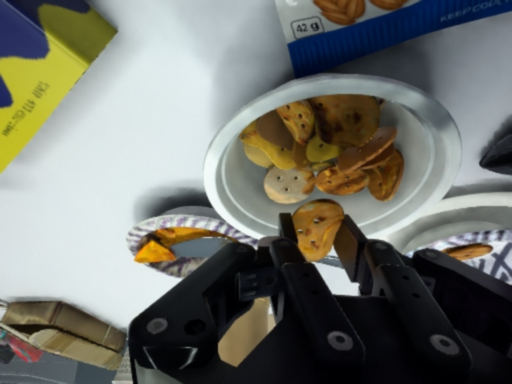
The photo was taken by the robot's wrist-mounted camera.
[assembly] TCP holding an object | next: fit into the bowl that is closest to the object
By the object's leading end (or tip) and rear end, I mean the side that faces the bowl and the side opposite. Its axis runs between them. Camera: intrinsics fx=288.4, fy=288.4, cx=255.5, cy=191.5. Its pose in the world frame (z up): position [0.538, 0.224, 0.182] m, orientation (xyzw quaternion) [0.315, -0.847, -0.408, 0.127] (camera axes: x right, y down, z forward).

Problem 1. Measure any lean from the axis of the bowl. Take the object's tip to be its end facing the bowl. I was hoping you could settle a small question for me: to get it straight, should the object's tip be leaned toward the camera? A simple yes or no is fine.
Yes

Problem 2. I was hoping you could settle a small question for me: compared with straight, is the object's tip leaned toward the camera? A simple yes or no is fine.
No

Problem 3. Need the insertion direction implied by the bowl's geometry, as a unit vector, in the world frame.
[0.00, 0.00, -1.00]

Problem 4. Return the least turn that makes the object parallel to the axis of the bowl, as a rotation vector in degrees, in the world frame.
[-2, -8, 0]

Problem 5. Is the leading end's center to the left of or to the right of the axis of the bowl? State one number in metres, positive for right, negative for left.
-0.0101

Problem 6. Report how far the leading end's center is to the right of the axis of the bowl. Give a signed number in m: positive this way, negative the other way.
-0.0101

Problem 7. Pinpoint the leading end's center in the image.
(311, 230)

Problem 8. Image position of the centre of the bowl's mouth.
(323, 191)

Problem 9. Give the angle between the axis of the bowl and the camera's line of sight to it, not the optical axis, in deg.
51°

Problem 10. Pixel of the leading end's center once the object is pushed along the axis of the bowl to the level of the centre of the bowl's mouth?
(307, 193)
